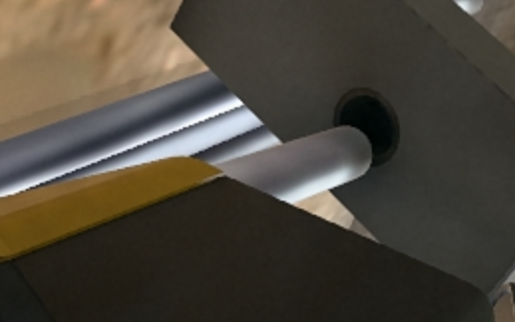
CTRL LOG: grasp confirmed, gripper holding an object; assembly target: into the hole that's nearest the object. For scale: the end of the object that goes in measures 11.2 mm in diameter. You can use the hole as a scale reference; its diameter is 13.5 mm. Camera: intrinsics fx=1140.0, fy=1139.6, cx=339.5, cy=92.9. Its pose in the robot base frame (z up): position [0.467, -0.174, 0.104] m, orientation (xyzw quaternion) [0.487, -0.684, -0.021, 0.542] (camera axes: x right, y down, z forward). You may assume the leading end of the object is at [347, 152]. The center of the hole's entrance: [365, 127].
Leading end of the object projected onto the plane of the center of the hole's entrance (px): [350, 151]
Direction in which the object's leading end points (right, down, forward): [0.46, -0.11, 0.88]
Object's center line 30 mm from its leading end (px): [274, 178]
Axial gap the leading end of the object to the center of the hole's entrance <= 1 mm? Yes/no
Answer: Yes
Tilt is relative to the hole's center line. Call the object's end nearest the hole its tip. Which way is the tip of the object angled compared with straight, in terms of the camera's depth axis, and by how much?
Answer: Away from the camera, 9°
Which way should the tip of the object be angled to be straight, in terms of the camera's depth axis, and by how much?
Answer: Toward the camera, 9°
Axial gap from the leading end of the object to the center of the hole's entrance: 1.0 mm
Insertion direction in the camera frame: [0.59, -0.18, 0.79]
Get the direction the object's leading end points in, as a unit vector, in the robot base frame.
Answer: [-0.57, -0.82, -0.09]
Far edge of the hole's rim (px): [341, 136]
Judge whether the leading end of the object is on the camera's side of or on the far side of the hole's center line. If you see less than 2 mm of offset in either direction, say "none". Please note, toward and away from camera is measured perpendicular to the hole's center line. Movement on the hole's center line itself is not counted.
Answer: Far side
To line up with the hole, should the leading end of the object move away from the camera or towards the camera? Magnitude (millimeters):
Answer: Towards, 5.9 mm
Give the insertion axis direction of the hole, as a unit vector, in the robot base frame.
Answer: [-0.45, -0.89, 0.00]
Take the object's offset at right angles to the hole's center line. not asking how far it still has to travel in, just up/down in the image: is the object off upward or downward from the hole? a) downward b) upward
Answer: a
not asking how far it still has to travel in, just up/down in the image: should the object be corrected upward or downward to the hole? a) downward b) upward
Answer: b
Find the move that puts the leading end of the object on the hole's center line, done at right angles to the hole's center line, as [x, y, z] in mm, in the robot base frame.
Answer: [6.2, -3.1, 0.8]
